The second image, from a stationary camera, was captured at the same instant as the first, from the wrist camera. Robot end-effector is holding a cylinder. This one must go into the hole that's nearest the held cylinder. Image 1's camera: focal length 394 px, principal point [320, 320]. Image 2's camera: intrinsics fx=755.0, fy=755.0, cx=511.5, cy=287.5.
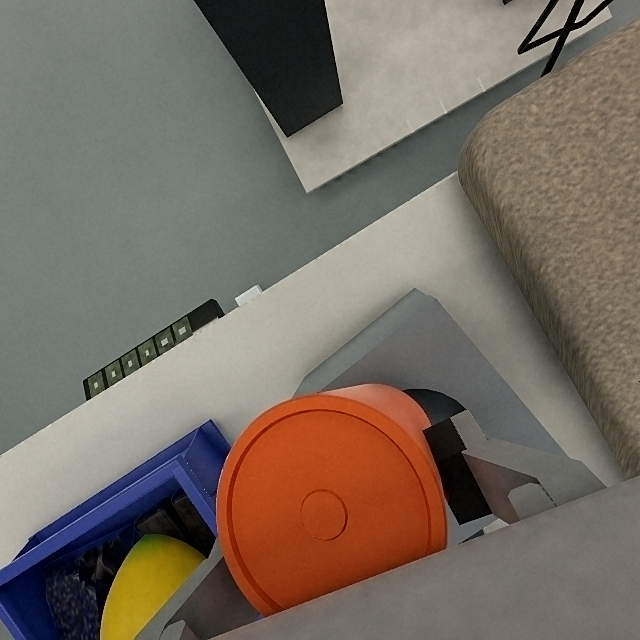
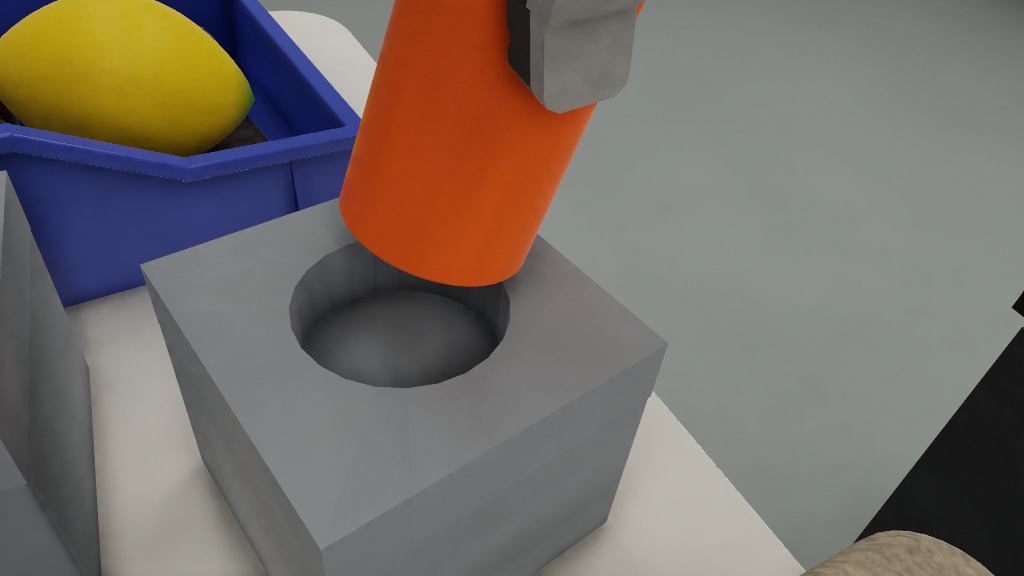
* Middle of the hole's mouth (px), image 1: [418, 447]
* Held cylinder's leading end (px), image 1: [374, 443]
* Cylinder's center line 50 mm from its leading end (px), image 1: [353, 472]
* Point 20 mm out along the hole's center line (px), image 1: [424, 471]
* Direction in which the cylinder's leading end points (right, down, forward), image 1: [0.25, 0.13, 0.96]
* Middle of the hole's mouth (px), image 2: [402, 303]
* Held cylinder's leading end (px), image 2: [434, 226]
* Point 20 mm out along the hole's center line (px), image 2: [401, 239]
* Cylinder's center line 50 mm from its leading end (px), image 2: [503, 39]
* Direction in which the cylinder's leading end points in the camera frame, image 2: [-0.36, 0.76, 0.54]
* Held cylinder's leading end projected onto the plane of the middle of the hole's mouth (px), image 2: [433, 255]
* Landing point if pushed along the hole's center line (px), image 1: [374, 433]

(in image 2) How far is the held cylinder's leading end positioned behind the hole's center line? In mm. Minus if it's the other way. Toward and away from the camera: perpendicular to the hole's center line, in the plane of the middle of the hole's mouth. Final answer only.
+18.1

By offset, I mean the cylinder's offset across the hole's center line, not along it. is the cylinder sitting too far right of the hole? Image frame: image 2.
yes

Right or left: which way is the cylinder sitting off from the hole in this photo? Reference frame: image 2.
right

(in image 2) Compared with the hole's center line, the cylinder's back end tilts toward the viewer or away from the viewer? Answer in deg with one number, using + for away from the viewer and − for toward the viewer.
+6

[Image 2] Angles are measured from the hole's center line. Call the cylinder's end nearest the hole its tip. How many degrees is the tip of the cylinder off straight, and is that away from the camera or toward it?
6°, toward the camera

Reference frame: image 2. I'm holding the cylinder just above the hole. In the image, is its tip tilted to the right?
No

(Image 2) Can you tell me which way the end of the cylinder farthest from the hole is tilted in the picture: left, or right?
Right
